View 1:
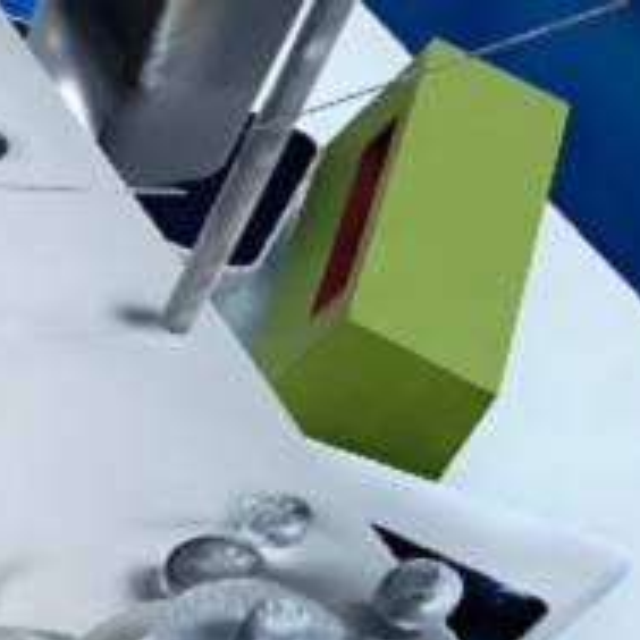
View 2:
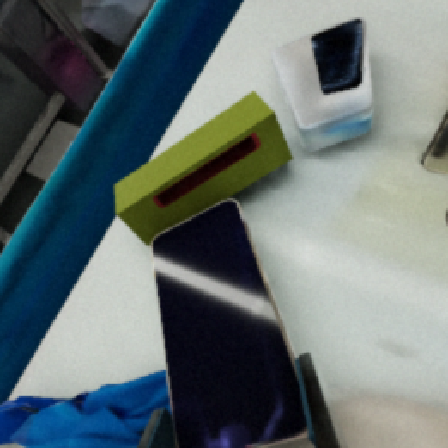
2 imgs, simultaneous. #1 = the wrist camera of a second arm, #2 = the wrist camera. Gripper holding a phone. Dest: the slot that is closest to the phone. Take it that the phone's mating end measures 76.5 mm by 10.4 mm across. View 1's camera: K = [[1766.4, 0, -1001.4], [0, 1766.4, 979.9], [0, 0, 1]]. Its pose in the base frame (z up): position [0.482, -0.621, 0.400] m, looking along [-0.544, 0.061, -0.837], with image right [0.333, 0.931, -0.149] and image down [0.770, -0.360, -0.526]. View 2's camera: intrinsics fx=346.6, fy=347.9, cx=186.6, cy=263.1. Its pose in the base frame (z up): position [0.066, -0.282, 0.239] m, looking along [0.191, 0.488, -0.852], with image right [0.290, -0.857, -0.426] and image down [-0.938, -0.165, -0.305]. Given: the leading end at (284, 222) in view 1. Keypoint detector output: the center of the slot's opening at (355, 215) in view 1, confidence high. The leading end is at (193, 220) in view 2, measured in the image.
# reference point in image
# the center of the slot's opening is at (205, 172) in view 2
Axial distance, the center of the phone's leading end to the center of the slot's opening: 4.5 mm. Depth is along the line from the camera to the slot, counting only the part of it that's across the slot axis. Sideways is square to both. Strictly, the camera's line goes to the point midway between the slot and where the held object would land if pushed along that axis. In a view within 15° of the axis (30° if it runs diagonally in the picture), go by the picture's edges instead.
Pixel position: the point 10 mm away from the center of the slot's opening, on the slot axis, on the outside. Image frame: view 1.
(322, 198)
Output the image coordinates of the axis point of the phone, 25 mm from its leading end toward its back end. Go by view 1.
(200, 188)
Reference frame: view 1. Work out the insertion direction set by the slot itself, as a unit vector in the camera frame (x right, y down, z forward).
[0.86, 0.50, -0.08]
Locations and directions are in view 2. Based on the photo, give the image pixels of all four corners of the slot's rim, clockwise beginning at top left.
(155, 196), (251, 134), (257, 148), (164, 207)
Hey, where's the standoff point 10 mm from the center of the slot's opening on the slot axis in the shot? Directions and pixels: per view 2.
(208, 180)
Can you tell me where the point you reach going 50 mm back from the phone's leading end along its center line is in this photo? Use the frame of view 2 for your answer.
(205, 274)
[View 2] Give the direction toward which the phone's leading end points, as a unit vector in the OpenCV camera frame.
[-0.16, -0.81, 0.57]
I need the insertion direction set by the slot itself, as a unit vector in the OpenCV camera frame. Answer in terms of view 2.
[-0.18, -0.68, 0.71]
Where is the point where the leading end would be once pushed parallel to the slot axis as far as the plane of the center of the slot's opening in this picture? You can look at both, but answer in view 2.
(191, 216)
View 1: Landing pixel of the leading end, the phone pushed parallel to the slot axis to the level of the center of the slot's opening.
(297, 229)
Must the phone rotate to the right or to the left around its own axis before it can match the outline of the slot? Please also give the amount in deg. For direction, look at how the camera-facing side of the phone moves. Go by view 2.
right, 0.4°
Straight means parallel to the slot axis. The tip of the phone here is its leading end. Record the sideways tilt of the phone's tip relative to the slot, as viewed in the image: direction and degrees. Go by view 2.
Right, 4.3°
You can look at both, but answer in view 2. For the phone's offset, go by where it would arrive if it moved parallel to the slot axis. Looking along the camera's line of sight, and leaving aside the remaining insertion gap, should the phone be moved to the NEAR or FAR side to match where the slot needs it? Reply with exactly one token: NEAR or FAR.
NEAR
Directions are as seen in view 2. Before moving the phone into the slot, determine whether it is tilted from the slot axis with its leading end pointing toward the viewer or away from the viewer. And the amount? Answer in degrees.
toward, 10.2°
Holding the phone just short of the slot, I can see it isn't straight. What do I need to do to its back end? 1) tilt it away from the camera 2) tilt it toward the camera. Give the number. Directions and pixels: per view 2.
2
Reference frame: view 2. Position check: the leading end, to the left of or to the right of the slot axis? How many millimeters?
left, 20.6 mm
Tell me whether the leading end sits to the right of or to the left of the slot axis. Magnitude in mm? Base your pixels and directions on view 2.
left, 20.6 mm
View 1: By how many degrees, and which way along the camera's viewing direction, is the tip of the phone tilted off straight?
10.1° toward the camera
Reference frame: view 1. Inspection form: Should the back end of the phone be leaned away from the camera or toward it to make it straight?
The back end should be leaned 10.1° toward the camera.
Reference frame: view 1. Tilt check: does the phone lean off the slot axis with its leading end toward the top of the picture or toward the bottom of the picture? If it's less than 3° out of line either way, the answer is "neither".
up
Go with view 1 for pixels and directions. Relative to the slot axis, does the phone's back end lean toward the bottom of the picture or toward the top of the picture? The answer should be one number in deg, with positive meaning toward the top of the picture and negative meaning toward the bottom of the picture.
-4.5
